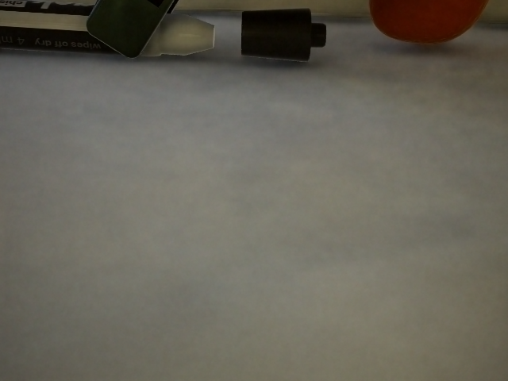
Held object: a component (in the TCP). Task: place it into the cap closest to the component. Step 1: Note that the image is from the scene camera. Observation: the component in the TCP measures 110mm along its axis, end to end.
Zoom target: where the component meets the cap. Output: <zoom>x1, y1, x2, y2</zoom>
<zoom>140, 0, 260, 120</zoom>
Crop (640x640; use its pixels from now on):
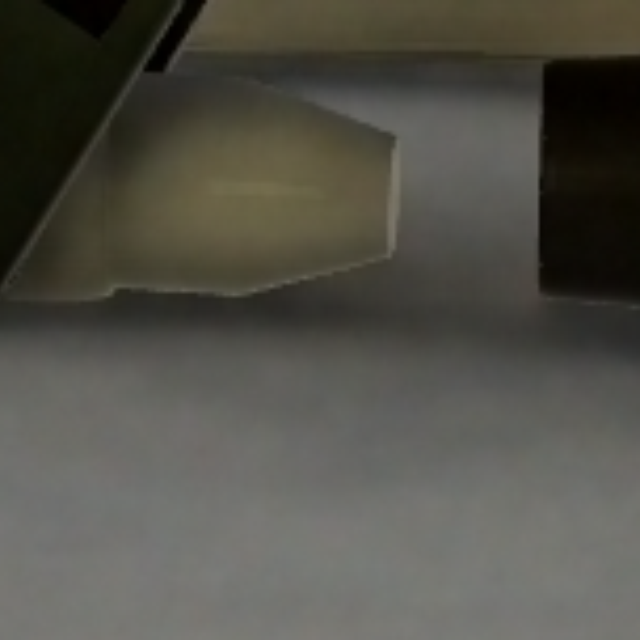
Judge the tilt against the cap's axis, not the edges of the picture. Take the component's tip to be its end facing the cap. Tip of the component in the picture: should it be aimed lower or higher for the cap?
higher
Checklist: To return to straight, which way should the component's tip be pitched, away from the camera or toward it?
The tip should be pitched 4° away from the camera.
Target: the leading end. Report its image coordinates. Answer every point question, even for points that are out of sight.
(394, 196)
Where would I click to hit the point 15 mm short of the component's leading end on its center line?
(172, 182)
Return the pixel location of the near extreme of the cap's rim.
(543, 179)
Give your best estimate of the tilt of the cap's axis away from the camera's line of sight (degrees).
89°
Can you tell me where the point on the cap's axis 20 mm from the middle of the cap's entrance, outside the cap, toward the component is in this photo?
(238, 172)
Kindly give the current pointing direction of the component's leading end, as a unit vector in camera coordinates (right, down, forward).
[1.00, 0.07, -0.04]
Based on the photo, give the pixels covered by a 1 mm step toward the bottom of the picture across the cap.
15.4
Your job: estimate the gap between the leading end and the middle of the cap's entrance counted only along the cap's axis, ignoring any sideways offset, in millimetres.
9.7 mm
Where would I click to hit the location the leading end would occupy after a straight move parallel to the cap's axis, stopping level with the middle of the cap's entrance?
(539, 200)
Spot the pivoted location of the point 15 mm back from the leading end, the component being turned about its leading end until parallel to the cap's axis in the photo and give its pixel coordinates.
(171, 191)
